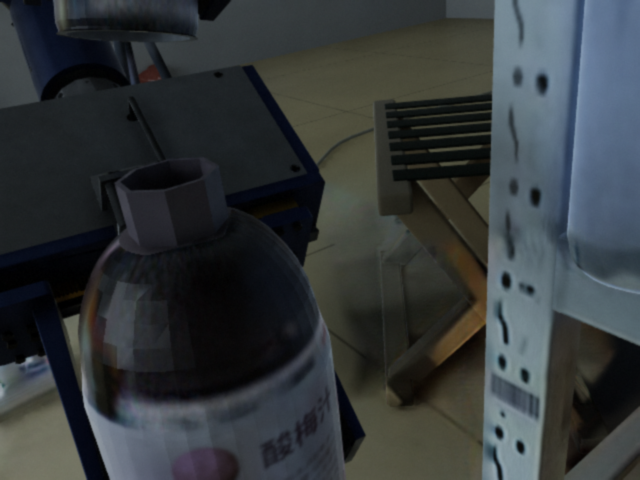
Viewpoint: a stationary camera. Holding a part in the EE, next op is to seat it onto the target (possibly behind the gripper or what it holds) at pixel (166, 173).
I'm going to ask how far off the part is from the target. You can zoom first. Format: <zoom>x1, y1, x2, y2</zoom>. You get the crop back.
<zoom>0, 0, 310, 310</zoom>
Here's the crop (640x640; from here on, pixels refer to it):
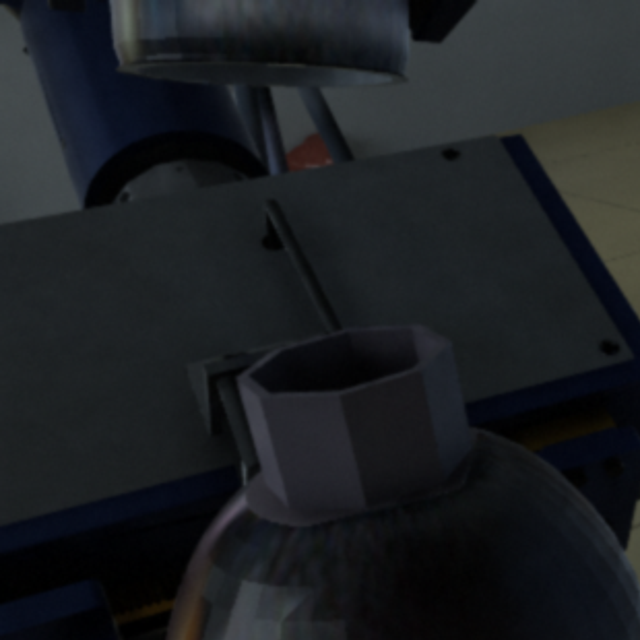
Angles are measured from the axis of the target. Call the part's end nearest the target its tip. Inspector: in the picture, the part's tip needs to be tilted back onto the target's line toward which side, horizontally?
Right
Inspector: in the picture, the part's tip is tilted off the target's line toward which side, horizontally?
Left
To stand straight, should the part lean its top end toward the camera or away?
toward
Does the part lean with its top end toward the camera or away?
away
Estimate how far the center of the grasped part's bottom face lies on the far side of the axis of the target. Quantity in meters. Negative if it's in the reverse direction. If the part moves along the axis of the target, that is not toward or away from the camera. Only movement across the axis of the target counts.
0.0023
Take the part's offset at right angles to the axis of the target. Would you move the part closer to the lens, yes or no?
Yes
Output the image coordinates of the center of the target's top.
[343, 358]
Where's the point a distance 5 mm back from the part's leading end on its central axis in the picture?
[264, 29]
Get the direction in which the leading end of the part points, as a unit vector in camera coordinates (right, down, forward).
[-0.01, 0.97, 0.24]
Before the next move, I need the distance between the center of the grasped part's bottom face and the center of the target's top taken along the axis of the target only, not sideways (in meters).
0.0338
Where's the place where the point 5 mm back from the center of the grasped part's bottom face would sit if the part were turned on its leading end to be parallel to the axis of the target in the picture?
[256, 29]
